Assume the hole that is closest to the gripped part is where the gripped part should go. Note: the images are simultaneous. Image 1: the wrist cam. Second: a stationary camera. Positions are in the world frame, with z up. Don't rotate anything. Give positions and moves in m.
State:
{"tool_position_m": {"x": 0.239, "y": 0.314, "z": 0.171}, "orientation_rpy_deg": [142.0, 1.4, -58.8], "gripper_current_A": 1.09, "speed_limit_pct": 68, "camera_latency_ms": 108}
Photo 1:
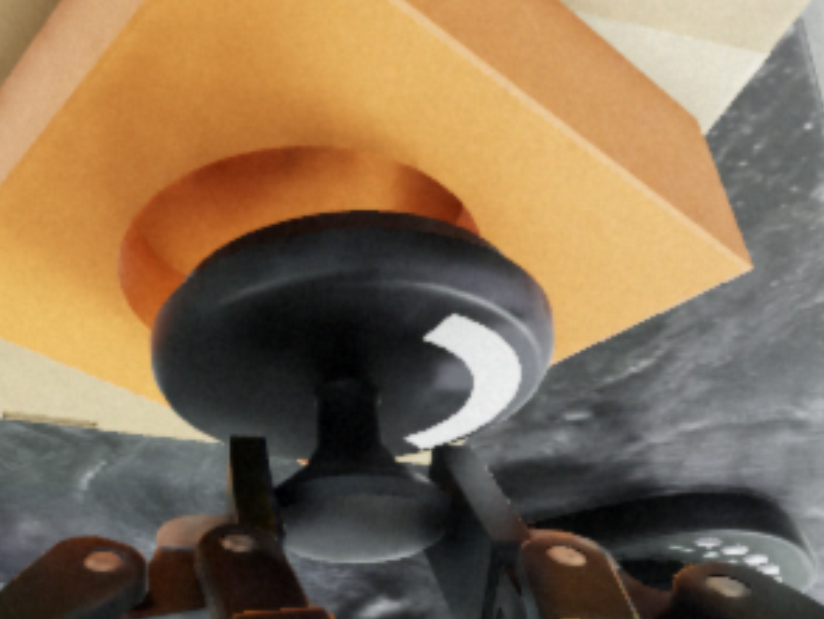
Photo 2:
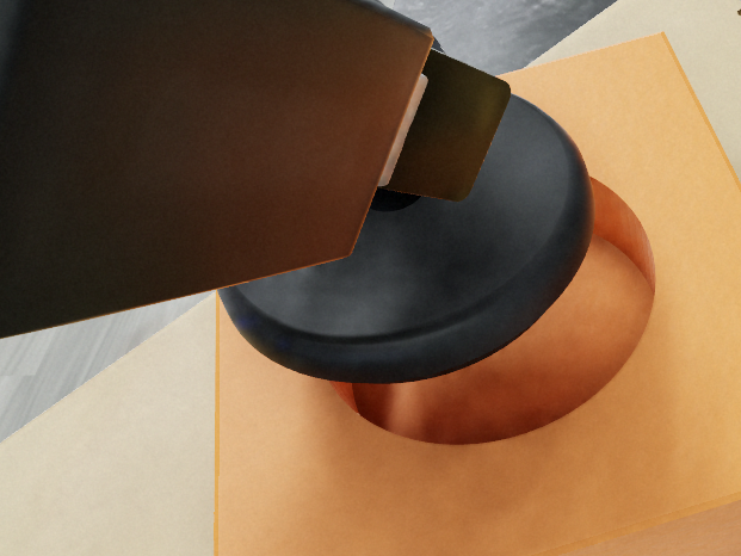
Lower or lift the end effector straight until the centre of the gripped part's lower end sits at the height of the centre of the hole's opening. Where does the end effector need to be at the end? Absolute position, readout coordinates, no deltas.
{"x": 0.239, "y": 0.314, "z": 0.156}
